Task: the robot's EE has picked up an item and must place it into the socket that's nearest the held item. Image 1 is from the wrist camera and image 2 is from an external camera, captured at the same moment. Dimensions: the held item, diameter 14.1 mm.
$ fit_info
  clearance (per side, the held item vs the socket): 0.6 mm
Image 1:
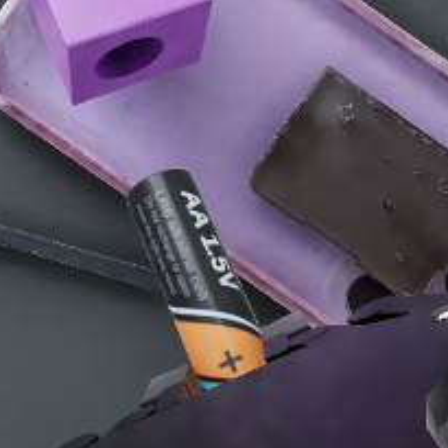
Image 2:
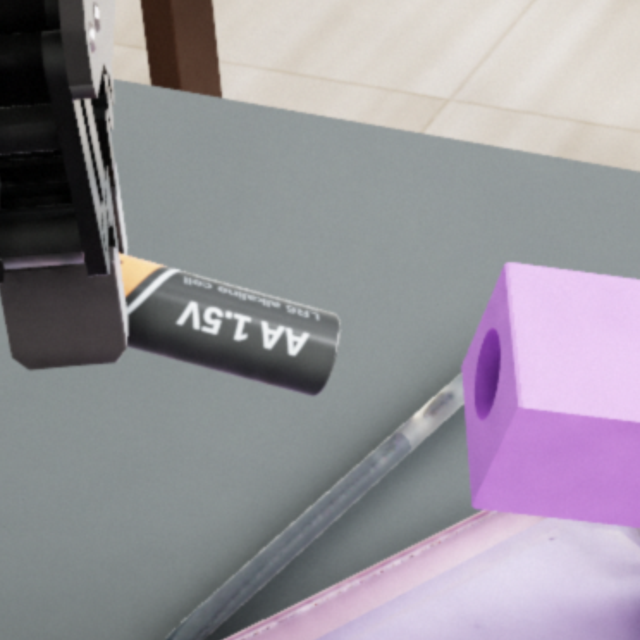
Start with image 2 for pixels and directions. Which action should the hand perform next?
Tilt the item's tail end 8° down in the image and 6° away from the camera, pivoting on its leading end. Move the item 6.6 mm toward the camera. Then push it straight in.

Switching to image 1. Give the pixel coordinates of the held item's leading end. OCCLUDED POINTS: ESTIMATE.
(158, 186)

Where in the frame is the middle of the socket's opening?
(129, 58)

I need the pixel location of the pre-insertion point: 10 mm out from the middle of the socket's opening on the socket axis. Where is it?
(148, 101)

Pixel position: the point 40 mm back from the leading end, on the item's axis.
(237, 371)

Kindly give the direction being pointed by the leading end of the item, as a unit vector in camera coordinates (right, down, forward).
[-0.37, -0.83, 0.42]

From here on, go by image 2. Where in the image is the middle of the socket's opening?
(487, 374)

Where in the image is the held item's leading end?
(327, 355)

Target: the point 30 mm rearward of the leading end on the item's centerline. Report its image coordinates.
(154, 308)

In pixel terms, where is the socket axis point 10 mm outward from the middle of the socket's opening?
(427, 366)

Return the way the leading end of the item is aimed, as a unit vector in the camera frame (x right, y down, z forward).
[0.94, 0.26, 0.24]

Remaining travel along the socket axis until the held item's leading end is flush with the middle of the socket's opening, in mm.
25.5 mm

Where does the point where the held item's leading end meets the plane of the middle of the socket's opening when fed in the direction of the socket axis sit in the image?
(477, 374)

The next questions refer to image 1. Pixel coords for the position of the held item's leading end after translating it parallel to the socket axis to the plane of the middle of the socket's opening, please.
(110, 76)

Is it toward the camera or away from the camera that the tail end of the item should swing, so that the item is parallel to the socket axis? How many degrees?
away, 10°

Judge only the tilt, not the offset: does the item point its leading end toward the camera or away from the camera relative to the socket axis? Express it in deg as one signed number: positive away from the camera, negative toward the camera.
10
